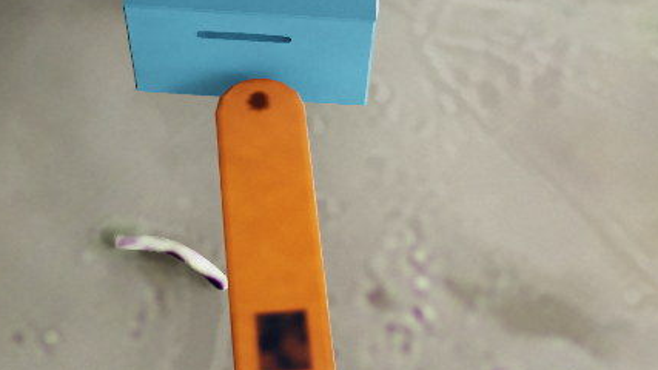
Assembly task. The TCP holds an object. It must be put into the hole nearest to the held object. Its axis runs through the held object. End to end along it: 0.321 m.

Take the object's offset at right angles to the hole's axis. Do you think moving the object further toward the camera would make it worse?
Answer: No

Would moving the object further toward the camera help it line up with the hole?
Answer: Yes
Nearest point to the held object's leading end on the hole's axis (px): (242, 43)

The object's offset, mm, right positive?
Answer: 3.0 mm
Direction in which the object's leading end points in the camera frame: [-0.11, -0.88, 0.46]
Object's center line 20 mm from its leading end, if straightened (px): (246, 177)
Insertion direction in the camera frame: [0.05, -0.85, 0.53]

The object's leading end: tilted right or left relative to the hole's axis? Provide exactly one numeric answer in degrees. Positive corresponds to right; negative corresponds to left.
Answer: -9
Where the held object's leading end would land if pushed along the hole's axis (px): (257, 72)
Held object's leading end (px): (256, 79)
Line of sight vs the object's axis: 54°
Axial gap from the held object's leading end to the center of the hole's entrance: 0.14 cm
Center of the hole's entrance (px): (242, 36)

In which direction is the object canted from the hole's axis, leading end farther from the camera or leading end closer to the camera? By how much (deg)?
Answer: 3° closer

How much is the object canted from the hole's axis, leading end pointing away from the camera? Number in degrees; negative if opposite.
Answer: -3
